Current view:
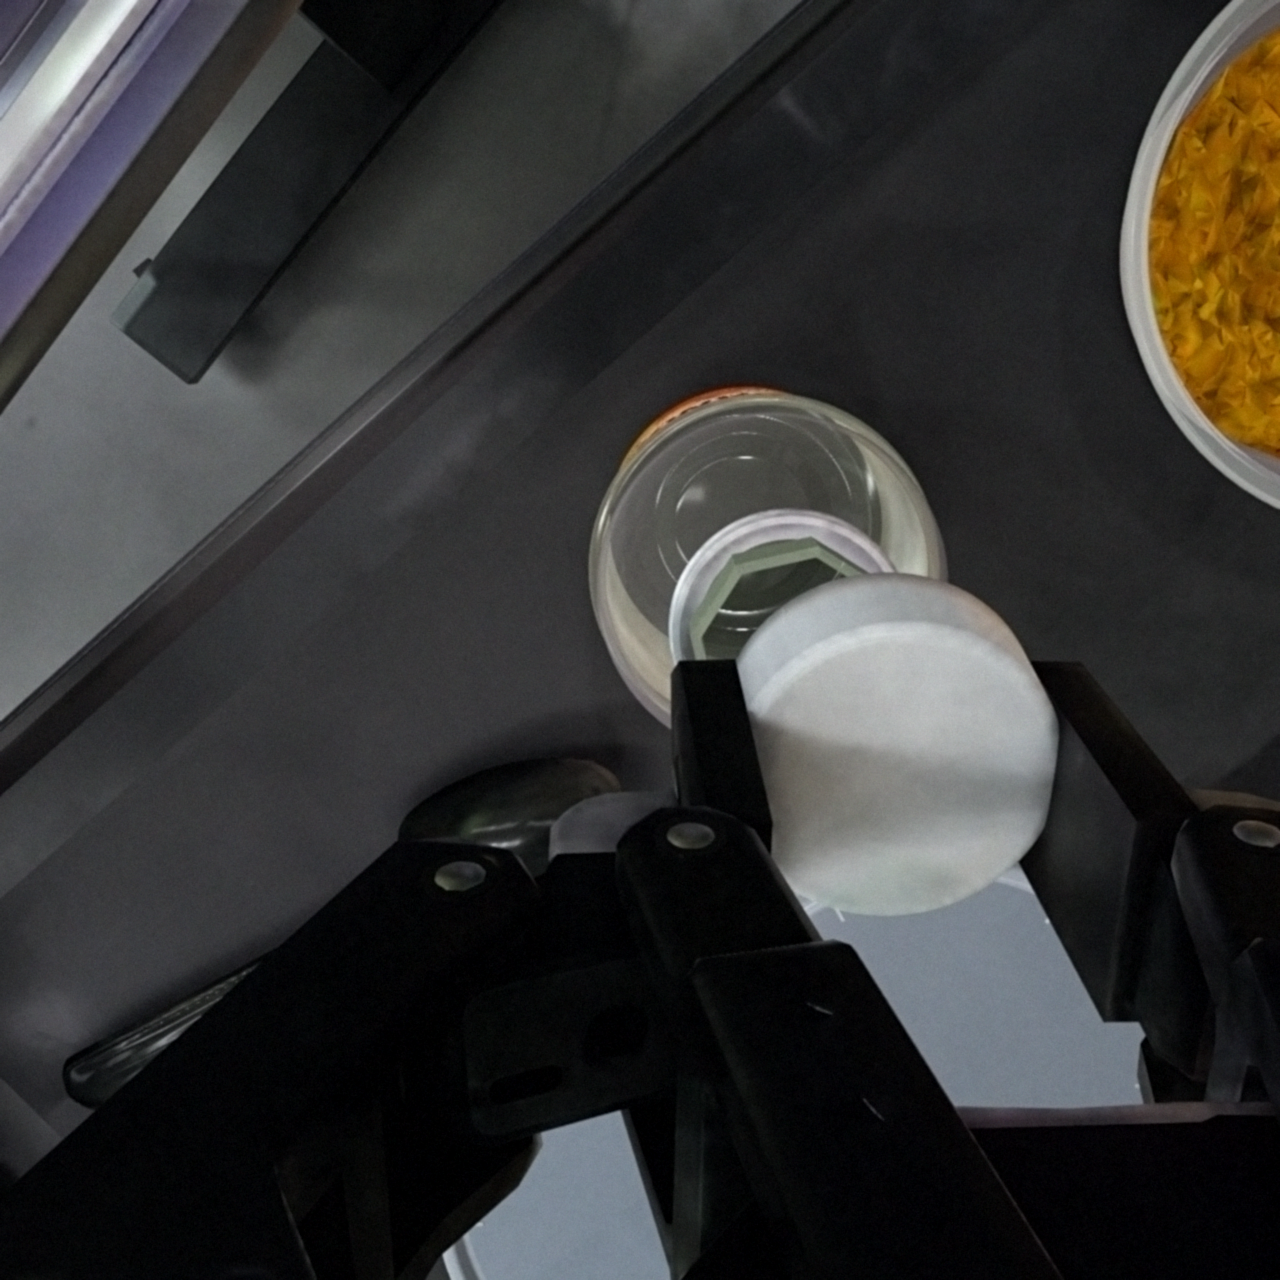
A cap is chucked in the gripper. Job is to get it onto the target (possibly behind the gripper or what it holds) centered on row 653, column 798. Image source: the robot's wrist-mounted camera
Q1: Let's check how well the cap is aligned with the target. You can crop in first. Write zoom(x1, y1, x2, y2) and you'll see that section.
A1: zoom(660, 390, 1170, 900)
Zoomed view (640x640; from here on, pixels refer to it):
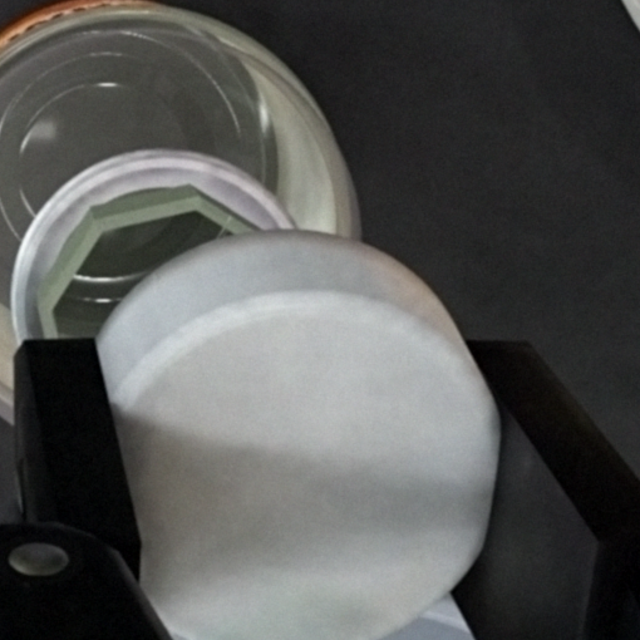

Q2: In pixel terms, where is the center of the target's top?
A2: (173, 331)

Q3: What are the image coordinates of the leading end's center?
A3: (272, 410)

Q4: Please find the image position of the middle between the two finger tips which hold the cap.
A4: (262, 433)

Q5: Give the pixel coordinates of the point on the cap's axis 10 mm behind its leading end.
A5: (290, 465)

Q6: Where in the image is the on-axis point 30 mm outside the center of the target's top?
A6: (203, 398)

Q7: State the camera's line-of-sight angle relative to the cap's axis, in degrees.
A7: 28°

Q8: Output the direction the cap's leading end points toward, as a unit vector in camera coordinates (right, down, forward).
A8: [-0.01, -0.40, 0.92]

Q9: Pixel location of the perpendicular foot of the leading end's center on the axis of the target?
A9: (212, 417)

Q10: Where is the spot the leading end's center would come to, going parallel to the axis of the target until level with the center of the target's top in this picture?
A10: (222, 325)

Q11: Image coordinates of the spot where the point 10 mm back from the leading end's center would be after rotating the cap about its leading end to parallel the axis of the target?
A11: (289, 440)

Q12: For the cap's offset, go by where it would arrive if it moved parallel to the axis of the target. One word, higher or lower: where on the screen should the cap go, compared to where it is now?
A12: lower

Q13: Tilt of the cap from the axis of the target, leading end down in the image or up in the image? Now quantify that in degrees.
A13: Up, 12°

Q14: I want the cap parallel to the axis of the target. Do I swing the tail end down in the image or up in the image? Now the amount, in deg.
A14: Up, 12°

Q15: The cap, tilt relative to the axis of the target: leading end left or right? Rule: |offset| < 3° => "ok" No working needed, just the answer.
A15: ok

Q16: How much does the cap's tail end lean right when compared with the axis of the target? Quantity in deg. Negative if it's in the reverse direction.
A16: 1

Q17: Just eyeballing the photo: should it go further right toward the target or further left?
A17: It should go further left.
